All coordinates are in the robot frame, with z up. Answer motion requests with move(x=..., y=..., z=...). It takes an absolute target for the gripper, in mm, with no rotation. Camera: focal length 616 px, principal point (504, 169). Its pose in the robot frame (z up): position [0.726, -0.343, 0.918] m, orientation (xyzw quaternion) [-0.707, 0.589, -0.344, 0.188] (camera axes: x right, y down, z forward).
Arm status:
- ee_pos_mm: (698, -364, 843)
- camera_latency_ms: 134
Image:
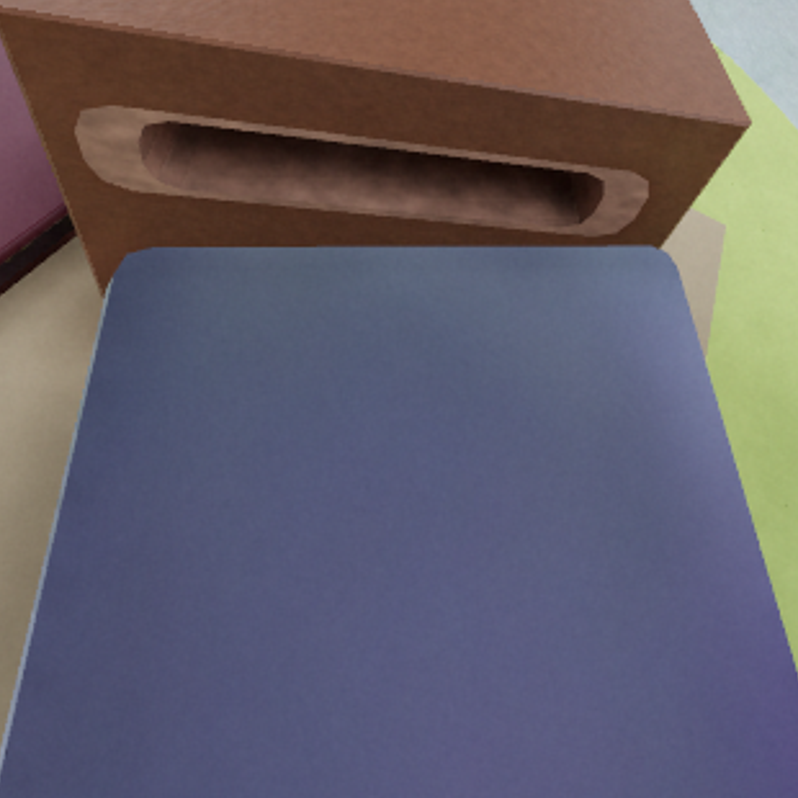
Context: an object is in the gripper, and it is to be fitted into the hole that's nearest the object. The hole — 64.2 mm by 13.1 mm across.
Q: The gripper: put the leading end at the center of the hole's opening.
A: move(x=714, y=-357, z=837)
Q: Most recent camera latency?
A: 134 ms
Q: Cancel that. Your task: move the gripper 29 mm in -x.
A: move(x=669, y=-364, z=843)
